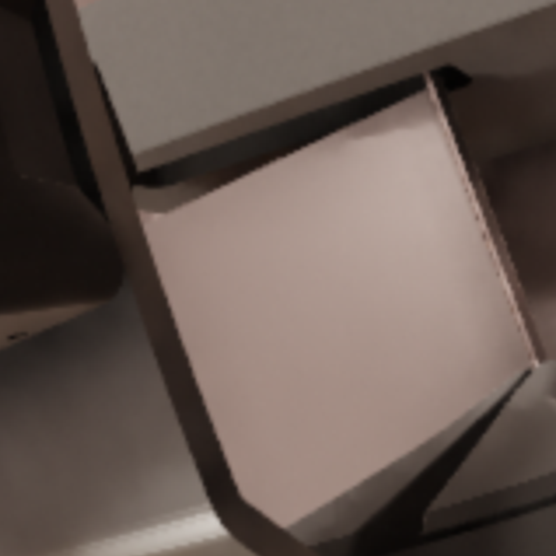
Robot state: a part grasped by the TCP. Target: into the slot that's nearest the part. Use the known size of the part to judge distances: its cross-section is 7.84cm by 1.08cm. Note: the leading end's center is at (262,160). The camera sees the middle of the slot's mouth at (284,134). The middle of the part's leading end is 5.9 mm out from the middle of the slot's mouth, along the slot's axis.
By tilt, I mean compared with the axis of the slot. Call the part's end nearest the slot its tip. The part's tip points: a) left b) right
a
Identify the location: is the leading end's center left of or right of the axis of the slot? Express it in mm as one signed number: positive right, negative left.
-5.0
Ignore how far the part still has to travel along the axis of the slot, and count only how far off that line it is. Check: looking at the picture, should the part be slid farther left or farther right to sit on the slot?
Farther right
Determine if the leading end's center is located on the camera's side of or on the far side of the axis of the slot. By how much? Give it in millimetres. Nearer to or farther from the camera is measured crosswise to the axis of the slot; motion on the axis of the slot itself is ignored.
Can't tell exactly from this view: somewhere between 13.0 mm to the camera's side and 2.0 mm to the camera's side. I'd look again from closer, or from another side.
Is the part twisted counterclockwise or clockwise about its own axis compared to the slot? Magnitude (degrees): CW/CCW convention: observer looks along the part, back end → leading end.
clockwise, 4°
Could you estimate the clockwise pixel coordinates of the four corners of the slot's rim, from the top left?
(114,181), (449,63), (480,81), (157,189)
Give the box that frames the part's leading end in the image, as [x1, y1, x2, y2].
[100, 73, 441, 232]
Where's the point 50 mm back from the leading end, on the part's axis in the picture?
(345,405)
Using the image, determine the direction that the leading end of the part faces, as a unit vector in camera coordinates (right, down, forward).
[-0.34, -0.90, 0.26]
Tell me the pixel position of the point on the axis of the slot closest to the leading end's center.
(288,162)
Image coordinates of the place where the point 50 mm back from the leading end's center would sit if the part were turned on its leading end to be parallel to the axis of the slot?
(302,415)
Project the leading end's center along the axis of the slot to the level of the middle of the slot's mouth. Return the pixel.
(258,131)
